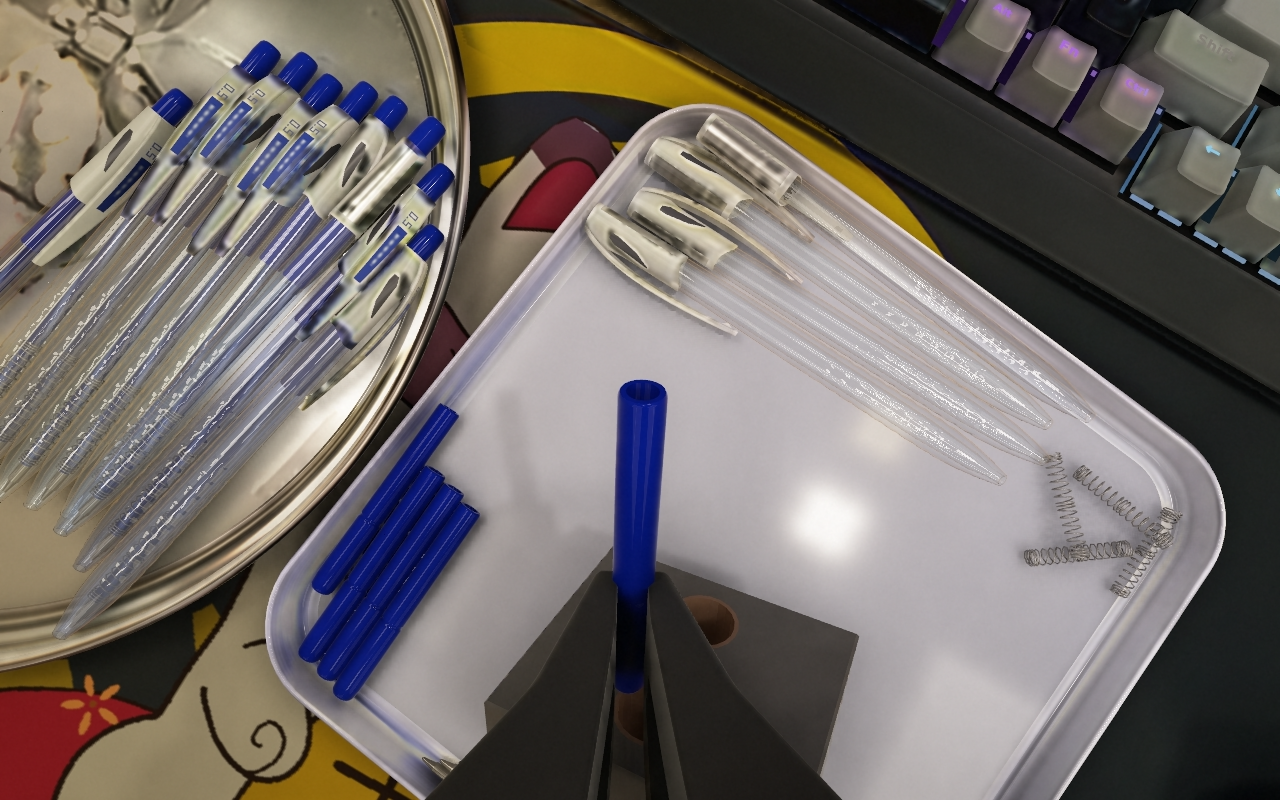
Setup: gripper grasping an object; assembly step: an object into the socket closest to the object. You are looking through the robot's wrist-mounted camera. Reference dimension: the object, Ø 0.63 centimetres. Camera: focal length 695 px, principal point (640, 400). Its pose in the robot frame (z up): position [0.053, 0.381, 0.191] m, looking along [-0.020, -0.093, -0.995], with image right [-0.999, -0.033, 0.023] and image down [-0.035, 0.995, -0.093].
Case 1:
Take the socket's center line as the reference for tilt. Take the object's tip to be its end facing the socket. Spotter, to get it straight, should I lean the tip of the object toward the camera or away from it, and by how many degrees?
Toward the camera, 3.8°
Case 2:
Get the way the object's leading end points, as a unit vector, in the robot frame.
[0.00, 0.79, -0.61]
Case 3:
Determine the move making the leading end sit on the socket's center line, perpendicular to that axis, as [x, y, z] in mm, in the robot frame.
[-4.4, 0.1, 0.1]
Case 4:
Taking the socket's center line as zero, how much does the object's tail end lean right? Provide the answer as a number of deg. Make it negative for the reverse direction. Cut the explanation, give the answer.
0.3
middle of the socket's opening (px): (653, 709)
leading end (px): (628, 681)
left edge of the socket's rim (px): (617, 707)
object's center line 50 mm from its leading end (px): (641, 431)
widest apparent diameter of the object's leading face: 36 px
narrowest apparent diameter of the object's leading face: 31 px
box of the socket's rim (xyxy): [617, 680, 689, 742]
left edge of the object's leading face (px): (610, 680)
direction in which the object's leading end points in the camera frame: [-0.04, 0.85, 0.53]
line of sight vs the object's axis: 35.8 degrees
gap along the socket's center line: 6.6 mm
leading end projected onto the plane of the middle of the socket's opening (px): (627, 708)
